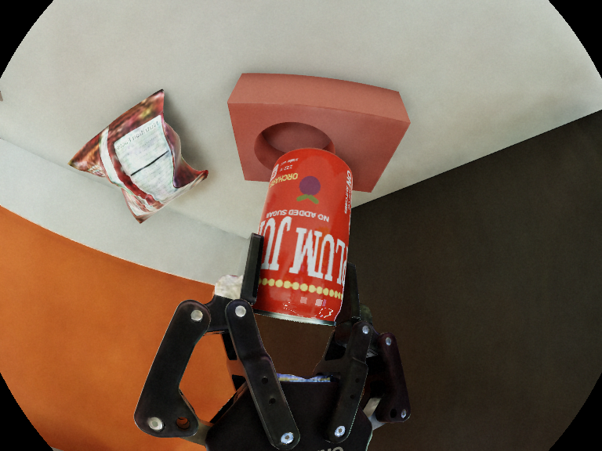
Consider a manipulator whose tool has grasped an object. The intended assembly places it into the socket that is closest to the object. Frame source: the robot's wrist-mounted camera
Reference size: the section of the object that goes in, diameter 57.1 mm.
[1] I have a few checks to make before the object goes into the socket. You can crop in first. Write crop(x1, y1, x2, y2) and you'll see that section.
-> crop(130, 30, 470, 370)
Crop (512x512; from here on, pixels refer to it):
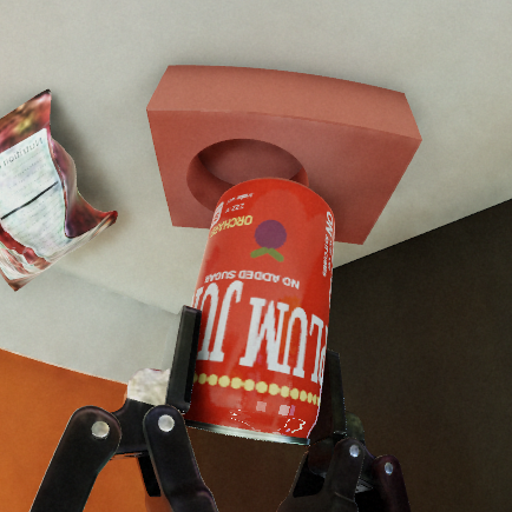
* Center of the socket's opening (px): (246, 184)
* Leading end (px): (276, 209)
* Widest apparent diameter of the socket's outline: 122 px
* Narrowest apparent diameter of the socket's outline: 81 px
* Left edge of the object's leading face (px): (226, 202)
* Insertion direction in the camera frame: [0.07, -0.91, 0.41]
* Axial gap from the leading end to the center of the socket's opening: 0.7 cm
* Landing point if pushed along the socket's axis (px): (277, 198)
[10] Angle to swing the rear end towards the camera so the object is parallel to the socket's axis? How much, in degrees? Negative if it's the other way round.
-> +1
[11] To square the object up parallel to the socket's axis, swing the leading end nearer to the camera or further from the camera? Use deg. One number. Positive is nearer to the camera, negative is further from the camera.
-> -1
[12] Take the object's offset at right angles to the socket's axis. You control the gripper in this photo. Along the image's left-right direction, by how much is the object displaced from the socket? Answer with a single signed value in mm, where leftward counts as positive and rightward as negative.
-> -15 mm
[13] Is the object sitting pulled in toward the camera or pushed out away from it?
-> Pushed out away from the camera, 9 mm.
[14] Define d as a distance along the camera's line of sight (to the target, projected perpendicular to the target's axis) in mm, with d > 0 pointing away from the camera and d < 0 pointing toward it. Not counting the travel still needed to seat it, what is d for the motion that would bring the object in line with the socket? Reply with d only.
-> -9
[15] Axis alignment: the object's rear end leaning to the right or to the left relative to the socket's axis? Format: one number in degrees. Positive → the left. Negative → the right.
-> +5
